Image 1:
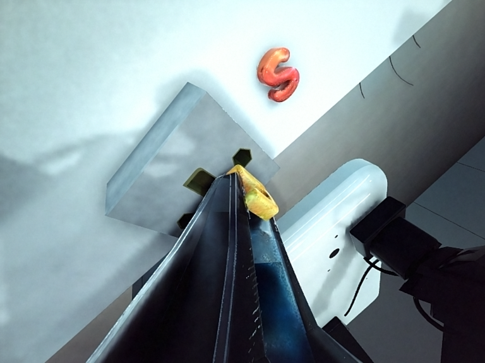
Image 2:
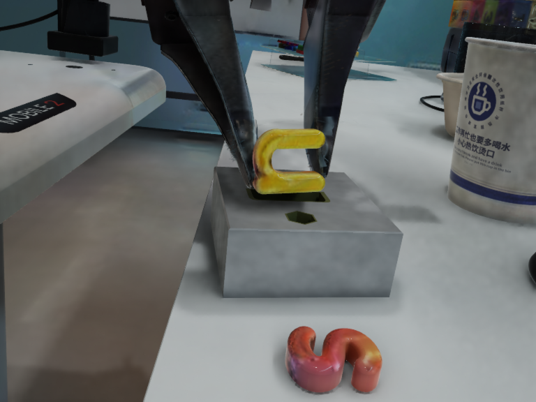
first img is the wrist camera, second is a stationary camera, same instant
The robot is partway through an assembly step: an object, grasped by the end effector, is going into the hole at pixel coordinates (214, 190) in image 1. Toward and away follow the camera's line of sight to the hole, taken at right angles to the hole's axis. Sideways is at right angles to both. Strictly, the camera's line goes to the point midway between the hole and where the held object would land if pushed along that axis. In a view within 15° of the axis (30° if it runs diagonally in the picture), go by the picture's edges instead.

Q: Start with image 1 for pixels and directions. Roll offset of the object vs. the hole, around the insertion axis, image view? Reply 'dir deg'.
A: cw 2
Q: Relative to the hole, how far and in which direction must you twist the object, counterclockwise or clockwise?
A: Twist it 2° counterclockwise.
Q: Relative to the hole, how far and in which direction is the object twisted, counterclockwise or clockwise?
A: It's twisted 2° clockwise.
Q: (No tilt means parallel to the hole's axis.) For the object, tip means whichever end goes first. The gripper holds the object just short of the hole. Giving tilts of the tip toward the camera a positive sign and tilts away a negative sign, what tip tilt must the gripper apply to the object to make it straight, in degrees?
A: -7°
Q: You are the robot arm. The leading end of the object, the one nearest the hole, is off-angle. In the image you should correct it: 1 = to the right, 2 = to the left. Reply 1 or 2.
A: 2
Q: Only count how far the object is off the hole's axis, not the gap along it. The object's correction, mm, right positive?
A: -14.7 mm
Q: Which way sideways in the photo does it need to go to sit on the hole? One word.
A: left
